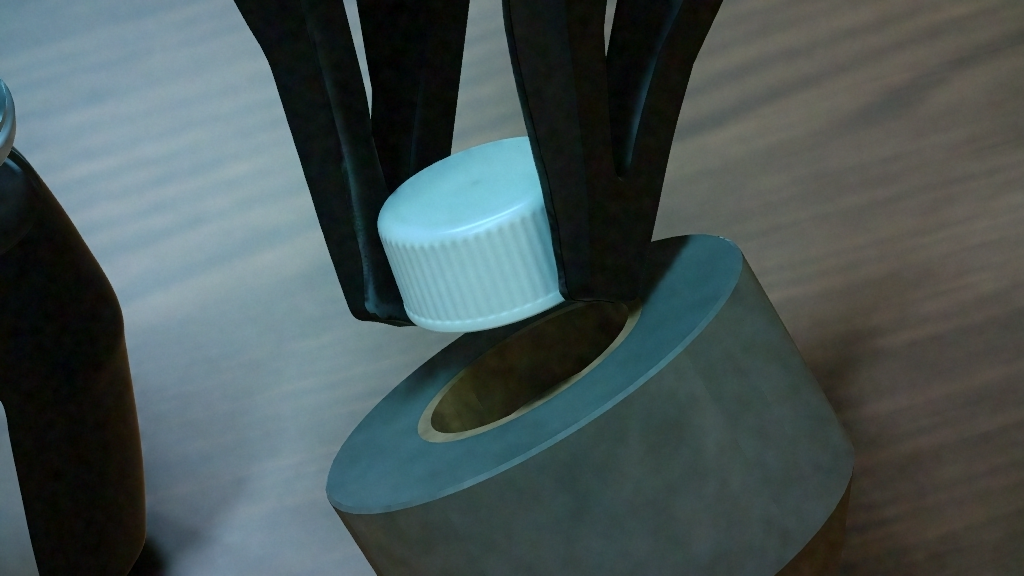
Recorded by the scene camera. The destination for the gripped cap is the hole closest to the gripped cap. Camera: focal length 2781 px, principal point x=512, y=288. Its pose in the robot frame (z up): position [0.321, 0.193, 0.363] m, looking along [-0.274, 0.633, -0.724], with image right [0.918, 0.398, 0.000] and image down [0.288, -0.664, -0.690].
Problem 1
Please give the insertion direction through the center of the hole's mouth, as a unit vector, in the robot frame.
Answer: [0.63, -0.18, -0.76]
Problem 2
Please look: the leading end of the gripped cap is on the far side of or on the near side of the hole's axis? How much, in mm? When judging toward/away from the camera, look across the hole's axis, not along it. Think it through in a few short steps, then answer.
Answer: Leading end at x=510, y=277, hole at x=529, y=366
Gap along the axis ≈ 10.8 mm
Pushed straight in, it lands at x=549, y=341
Its miss has a component of 10.6 px to the far side
Scale that way ≈ 2.05 px/mm
Offset = 10.6 / 2.05 = 5.2 mm
=> Far side, 5.2 mm
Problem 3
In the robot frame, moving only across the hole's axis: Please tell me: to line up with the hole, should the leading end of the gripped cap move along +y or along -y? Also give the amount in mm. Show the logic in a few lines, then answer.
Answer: Move right ≈ -4.2 mm, along [0.63, 0.69, 0.36]
Move to the far side ≈ -5.2 mm, along [-0.46, 0.70, -0.55]
y: -4.2 × 0.69 + -5.2 × 0.7 = -6.5 mm
=> -y, 6.5 mm
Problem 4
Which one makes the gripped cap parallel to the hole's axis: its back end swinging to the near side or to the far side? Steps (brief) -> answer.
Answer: If it were straight, the gripped cap would be seen about 75° from end-on
It's seen about 67° from end-on
Its back end leans 75 - 67 = 8° to the near side, so its leading end points to the far side
=> Far side
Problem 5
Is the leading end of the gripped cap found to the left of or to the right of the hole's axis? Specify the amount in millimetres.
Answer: Right, 4.2 mm
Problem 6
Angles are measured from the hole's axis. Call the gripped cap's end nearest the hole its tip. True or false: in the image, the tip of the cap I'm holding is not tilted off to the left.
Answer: False
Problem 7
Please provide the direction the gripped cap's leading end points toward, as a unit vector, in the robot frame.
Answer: [0.43, -0.19, -0.88]
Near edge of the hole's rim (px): x=546, y=395
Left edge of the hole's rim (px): x=431, y=425
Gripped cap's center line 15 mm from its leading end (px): x=476, y=183
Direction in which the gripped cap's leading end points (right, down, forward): [0.31, 0.86, 0.40]
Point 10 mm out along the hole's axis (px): x=492, y=306
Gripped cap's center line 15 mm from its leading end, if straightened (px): x=455, y=187
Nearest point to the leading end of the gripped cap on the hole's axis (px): x=489, y=301
